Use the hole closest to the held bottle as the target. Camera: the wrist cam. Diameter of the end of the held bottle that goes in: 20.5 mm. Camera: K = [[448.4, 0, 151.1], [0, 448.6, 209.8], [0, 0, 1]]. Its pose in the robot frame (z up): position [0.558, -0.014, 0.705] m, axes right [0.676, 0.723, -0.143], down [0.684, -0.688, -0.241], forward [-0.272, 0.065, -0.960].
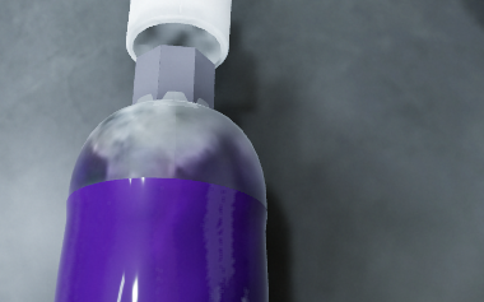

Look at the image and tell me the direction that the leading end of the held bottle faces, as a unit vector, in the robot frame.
[-0.69, 0.72, -0.06]
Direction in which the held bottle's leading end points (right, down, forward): [0.06, -0.95, 0.30]

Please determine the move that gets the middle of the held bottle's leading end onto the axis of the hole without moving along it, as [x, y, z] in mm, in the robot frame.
[0.4, 0.4, 2.8]
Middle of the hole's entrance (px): (176, 50)
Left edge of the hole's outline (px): (132, 47)
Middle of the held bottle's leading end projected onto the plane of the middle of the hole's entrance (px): (175, 56)
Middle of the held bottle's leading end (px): (174, 70)

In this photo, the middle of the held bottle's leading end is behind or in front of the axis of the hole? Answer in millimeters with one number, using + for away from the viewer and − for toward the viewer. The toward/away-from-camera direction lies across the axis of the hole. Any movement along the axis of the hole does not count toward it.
3

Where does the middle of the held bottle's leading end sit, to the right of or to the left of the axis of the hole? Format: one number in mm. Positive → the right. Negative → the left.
0

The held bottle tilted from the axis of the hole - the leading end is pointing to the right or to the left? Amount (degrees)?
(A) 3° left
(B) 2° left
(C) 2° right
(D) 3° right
B

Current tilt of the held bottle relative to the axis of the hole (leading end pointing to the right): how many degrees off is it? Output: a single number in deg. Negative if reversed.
-2

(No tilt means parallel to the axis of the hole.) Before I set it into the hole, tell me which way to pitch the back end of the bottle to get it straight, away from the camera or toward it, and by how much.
Away from the camera by 4°
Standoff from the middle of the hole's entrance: 4 mm
